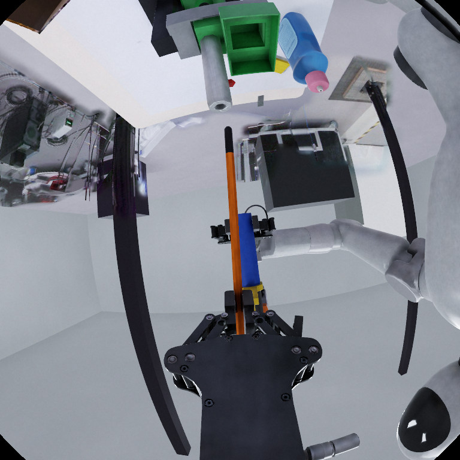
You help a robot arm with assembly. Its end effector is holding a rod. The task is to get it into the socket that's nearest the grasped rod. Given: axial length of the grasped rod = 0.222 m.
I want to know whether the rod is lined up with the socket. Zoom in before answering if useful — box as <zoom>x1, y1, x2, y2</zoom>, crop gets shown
<zoom>190, 70, 290, 170</zoom>
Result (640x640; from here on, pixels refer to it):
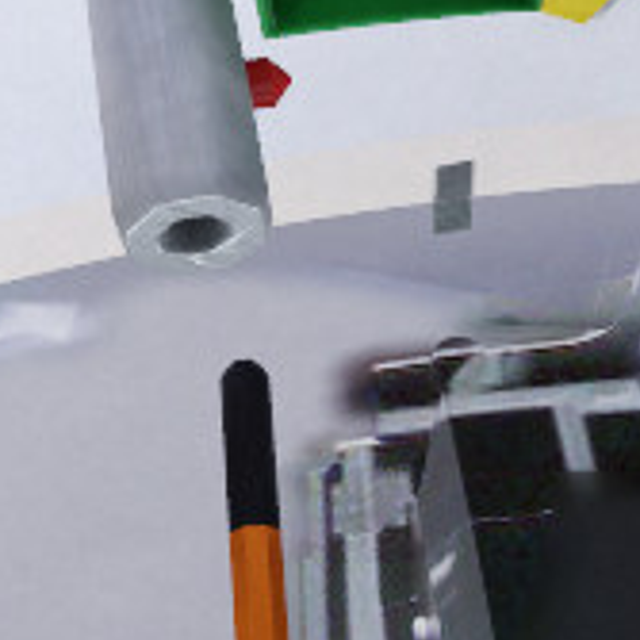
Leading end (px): [243, 365]
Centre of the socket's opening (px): [197, 237]
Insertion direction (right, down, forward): [-0.13, -0.99, 0.02]
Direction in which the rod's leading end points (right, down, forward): [-0.06, -1.00, 0.07]
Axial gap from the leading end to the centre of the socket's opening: 27.6 mm
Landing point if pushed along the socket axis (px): [219, 213]
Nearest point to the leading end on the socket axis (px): [219, 387]
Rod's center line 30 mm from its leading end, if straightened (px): [272, 554]

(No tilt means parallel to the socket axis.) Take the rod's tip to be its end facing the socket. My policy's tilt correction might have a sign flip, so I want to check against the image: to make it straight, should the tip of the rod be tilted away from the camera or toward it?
The tip should be tilted toward the camera.

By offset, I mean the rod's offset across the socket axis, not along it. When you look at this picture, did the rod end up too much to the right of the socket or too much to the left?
right

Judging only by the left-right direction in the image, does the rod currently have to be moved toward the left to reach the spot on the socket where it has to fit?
Yes

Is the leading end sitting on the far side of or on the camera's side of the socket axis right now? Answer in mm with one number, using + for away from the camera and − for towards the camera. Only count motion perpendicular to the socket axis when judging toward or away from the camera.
-5.8

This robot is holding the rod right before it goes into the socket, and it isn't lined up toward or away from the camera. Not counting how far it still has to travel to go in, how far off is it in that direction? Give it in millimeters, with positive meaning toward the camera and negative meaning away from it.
+5.8 mm

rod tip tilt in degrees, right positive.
4

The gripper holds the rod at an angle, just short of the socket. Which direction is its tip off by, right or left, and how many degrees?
Right, 4 degrees
